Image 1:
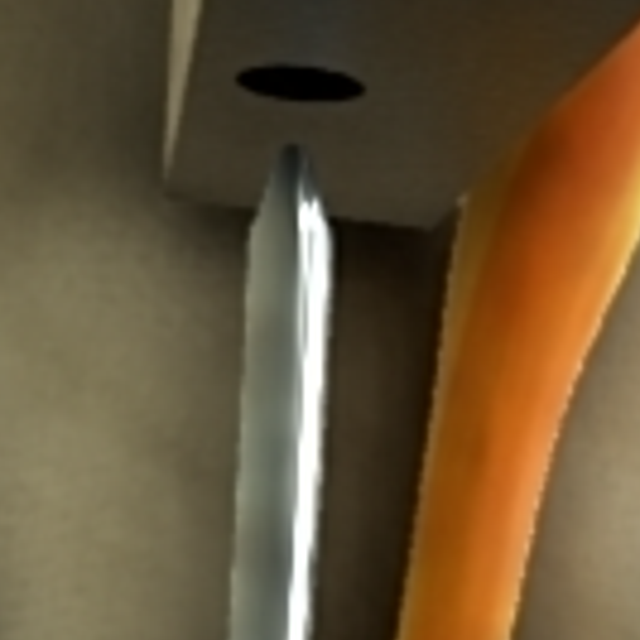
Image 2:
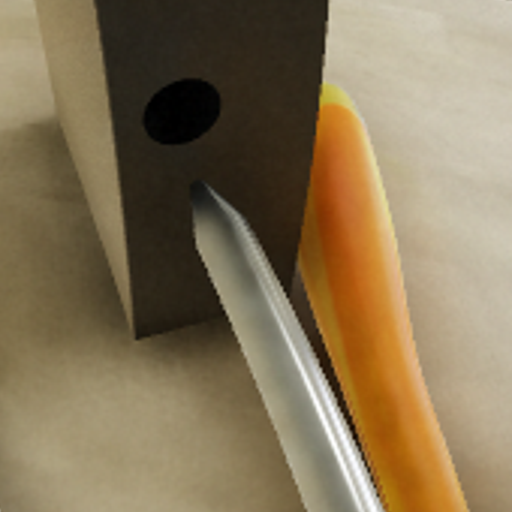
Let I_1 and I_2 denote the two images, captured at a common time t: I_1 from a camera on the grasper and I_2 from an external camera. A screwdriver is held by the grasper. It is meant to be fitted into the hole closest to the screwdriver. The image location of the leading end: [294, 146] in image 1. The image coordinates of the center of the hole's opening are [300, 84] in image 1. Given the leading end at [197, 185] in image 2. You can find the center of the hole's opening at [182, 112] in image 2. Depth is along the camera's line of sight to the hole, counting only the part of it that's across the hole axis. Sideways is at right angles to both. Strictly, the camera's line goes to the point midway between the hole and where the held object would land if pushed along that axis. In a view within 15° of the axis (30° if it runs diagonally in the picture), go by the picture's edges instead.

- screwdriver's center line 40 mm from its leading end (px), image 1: [272, 622]
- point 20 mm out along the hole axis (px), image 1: [286, 331]
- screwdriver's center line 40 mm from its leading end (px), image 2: [339, 492]
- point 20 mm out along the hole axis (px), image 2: [251, 242]
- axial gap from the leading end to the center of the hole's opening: 2.5 mm
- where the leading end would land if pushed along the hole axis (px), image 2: [190, 171]
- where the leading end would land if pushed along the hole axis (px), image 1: [296, 118]
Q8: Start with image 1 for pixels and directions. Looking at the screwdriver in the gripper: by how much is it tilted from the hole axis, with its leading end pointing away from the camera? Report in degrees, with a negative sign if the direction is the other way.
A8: -0.7
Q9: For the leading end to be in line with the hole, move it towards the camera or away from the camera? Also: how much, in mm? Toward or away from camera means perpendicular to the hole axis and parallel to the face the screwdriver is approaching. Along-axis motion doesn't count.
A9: towards, 9.5 mm
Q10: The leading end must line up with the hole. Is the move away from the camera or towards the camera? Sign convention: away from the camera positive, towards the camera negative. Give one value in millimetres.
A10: -9.5
